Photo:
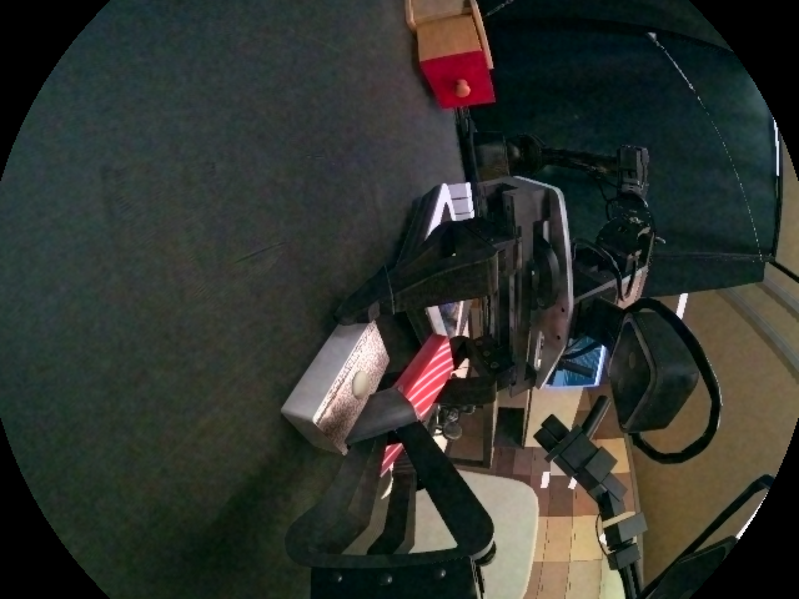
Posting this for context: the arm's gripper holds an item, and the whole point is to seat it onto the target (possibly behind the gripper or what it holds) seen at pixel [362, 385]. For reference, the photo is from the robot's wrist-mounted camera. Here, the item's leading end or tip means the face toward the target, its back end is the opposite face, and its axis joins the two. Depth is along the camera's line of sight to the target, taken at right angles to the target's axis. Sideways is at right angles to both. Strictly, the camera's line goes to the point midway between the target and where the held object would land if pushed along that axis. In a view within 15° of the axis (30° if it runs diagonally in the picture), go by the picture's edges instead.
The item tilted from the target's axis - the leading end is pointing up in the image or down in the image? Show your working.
Leading end at [401, 399]
10 mm back along its center line: [418, 404]
If it were straight, that would be at [420, 401]
The difference has a component of 3.7 px down in the image
At about 2.05 px/mm, that's 3.7 / 2.05 = 1.8 mm
Its back end leans asin(1.8 / 10) = 10° that way, so its leading end points up in the image
=> Up
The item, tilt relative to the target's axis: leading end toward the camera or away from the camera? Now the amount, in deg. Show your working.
Leading end at [401, 399]
10 mm back along its center line: [418, 404]
If it were straight, that would be at [420, 401]
The difference has a component of 1.0 px toward the camera
At about 0.64 px/mm, that's 1.0 / 0.64 = 1.6 mm
Its back end leans asin(1.6 / 10) = 9° that way, so its leading end points away from the camera
=> 9° away
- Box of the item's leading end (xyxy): [345, 332, 440, 470]
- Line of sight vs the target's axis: 61°
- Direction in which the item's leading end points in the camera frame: [-0.81, -0.10, 0.58]
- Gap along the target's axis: 22.0 mm
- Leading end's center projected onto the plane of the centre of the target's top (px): [362, 393]
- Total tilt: 14°
